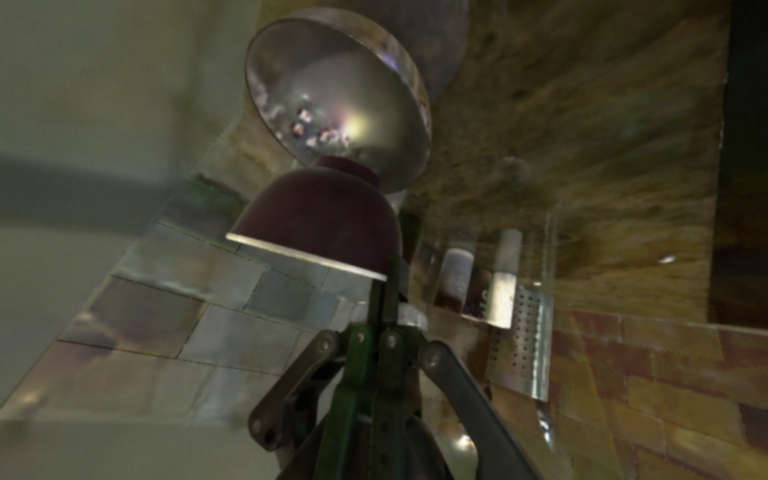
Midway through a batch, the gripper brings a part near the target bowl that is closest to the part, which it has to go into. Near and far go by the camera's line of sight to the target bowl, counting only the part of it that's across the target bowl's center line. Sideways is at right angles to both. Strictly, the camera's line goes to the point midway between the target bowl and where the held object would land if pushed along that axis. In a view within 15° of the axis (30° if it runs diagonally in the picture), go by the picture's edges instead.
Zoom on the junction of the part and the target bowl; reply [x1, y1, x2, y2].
[200, 0, 600, 400]
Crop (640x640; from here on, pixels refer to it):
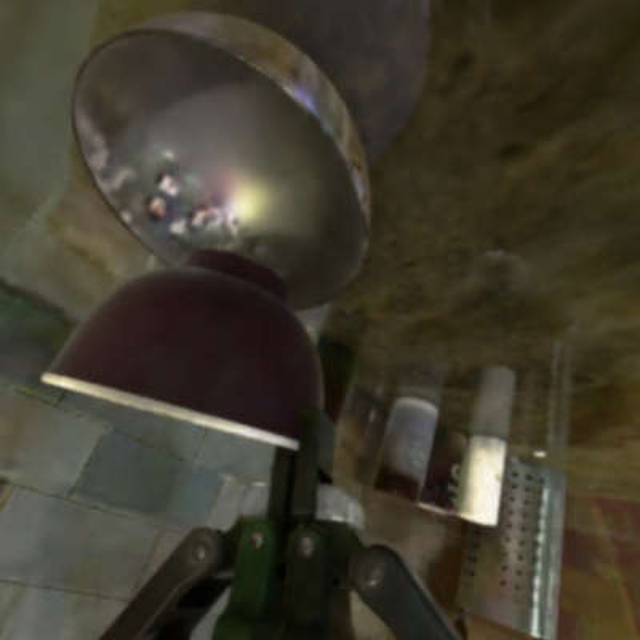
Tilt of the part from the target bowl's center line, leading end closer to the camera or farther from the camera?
closer
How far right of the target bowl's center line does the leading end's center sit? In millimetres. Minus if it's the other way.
17.2
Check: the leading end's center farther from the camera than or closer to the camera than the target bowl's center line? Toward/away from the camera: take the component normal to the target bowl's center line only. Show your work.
Leading end at (237, 281), target bowl at (222, 219)
Gap along the axis ≈ 10.9 mm
Pushed straight in, it lands at (246, 263)
Its miss has a component of 25.2 px farther from the camera
Scale that way ≈ 1.37 px/mm
Offset = 25.2 / 1.37 = 18.4 mm
Answer: farther
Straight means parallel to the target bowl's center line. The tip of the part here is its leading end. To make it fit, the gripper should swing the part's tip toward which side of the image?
Right
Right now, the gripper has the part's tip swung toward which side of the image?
Left
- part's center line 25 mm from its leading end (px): (221, 331)
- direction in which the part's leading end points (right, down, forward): [0.26, -0.95, 0.17]
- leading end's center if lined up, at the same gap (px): (212, 238)
